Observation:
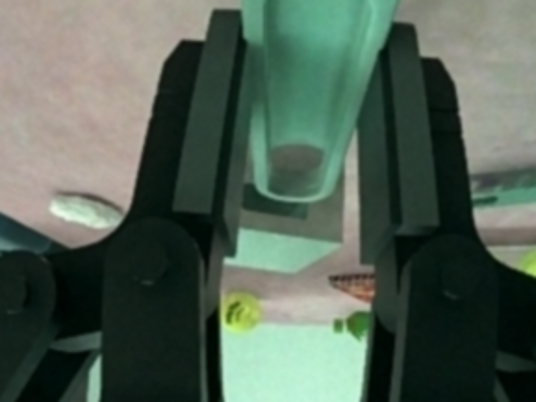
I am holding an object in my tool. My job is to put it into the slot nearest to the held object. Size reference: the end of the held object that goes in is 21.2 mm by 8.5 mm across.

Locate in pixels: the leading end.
[293, 188]
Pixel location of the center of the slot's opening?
[275, 201]
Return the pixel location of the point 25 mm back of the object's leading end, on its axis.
[298, 148]
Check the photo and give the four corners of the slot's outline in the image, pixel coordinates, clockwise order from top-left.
[244, 182], [308, 193], [307, 220], [241, 209]
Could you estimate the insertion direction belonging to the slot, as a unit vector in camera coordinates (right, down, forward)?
[-0.33, 0.37, 0.87]
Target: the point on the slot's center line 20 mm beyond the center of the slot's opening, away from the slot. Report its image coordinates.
[294, 179]
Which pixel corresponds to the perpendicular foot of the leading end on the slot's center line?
[295, 179]
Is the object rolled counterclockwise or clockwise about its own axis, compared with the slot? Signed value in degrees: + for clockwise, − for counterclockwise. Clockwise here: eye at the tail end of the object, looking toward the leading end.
-1
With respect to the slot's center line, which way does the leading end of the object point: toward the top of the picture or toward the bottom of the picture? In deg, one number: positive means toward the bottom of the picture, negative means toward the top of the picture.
2
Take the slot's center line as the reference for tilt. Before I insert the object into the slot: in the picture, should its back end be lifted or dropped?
Dropped
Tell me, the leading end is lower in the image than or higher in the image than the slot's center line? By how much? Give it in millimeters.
3.1 mm lower
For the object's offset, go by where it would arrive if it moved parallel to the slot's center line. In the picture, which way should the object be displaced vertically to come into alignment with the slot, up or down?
Up
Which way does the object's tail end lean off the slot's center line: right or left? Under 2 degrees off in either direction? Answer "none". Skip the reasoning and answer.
left
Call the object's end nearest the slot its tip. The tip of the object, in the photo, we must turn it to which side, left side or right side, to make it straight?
left
